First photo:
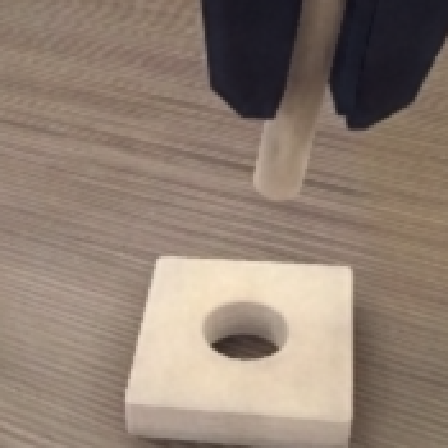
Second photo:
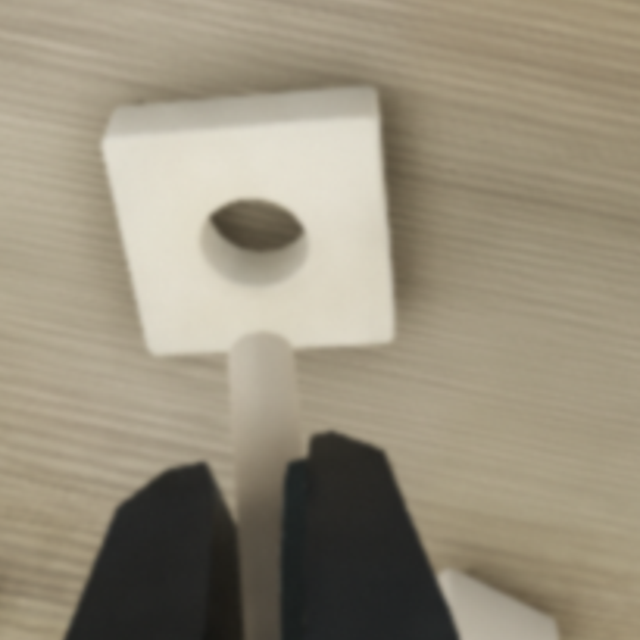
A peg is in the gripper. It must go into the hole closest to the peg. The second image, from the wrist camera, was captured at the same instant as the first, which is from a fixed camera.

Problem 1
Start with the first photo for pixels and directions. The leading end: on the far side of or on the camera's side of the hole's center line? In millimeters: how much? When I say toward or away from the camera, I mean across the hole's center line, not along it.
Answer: Far side, 6 mm

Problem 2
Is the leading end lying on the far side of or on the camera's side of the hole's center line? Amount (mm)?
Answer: Far side, 6 mm

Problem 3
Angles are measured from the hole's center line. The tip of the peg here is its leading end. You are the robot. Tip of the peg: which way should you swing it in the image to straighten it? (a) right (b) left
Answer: a

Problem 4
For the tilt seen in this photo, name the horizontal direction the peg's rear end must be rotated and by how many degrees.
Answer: Left, 7°

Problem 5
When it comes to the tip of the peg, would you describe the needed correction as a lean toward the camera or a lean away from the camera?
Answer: Toward

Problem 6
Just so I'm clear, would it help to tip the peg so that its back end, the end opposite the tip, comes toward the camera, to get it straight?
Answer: No
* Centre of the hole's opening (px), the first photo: [245, 328]
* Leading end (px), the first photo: [276, 185]
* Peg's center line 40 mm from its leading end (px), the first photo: [316, 10]
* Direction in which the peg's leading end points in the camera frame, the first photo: [-0.02, 0.62, 0.78]
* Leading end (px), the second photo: [260, 350]
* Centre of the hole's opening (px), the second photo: [254, 245]
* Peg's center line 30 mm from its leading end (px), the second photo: [275, 549]
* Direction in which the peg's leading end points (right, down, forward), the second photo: [-0.08, -0.66, 0.75]
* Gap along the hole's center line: 32 mm
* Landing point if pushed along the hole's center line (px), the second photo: [277, 215]
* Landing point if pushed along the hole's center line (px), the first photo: [269, 311]

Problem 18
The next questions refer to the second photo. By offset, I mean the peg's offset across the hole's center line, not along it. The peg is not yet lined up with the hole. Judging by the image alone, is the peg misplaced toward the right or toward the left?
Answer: Toward the right
